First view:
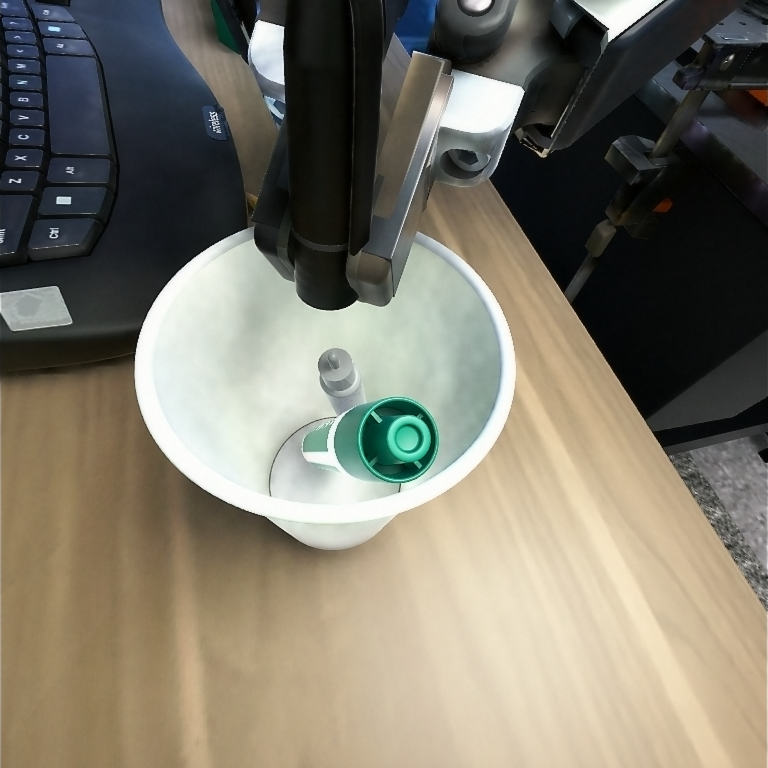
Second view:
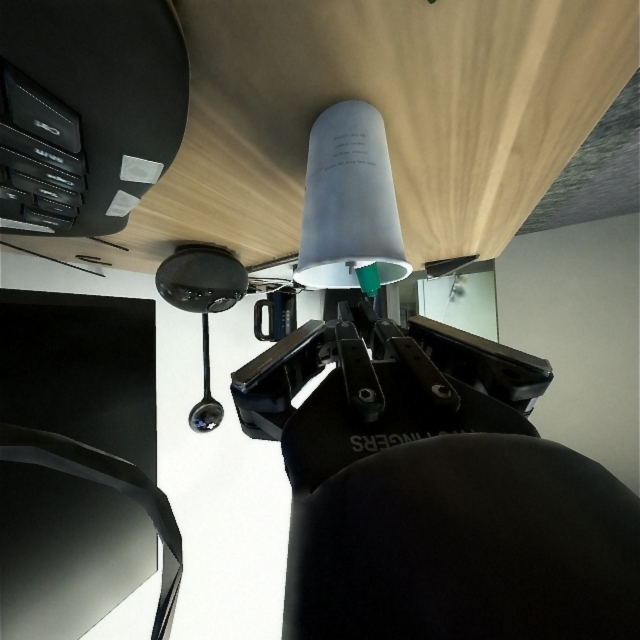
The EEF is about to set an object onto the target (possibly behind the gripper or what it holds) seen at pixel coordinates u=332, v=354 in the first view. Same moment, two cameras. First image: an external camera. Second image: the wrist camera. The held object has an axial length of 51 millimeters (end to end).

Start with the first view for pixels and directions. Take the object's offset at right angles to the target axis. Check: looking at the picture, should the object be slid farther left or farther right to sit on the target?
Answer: Farther right
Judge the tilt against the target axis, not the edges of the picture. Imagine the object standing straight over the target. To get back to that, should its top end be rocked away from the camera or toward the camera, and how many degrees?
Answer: Toward the camera, 3 degrees.
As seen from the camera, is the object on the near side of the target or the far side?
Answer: near
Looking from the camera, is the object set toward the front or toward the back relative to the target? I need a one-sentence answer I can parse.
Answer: It is set toward the front.
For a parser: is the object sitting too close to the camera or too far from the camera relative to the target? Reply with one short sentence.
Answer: It is too close to the camera.
